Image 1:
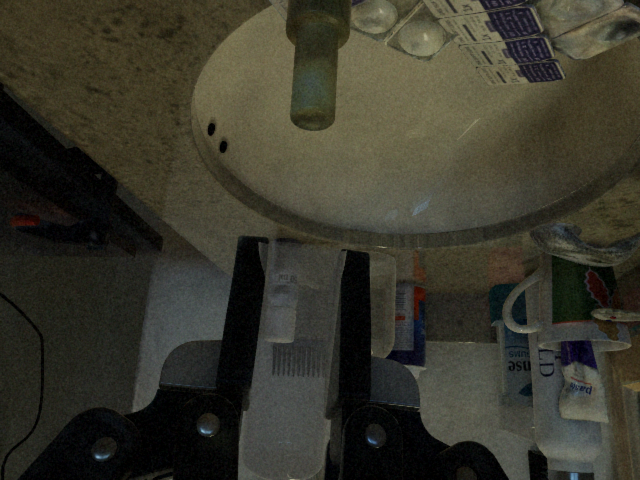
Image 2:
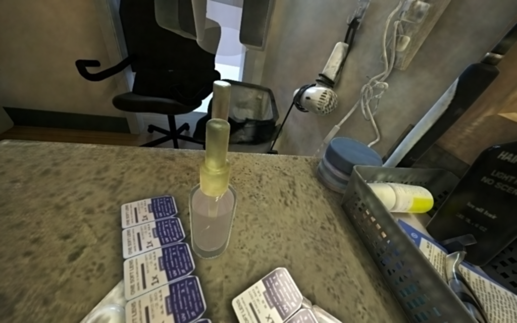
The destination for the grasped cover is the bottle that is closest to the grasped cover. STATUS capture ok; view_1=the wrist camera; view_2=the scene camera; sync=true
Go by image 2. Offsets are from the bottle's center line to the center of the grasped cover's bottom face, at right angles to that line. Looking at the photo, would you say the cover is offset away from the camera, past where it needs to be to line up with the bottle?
Yes
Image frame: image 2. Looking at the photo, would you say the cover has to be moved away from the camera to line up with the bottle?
No
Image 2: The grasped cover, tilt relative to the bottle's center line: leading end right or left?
Right
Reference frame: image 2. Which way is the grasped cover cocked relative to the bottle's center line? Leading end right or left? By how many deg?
Right, 5°
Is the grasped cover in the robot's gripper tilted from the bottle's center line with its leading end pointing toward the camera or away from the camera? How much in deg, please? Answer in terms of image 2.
Away, 20°
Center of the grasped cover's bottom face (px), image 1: (302, 245)
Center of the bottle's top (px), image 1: (312, 121)
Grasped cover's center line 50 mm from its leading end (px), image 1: (282, 449)
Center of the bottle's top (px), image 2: (218, 123)
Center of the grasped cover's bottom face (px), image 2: (224, 40)
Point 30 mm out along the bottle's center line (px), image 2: (222, 57)
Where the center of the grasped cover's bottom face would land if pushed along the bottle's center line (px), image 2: (219, 121)
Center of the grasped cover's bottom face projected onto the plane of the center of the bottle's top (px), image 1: (312, 116)
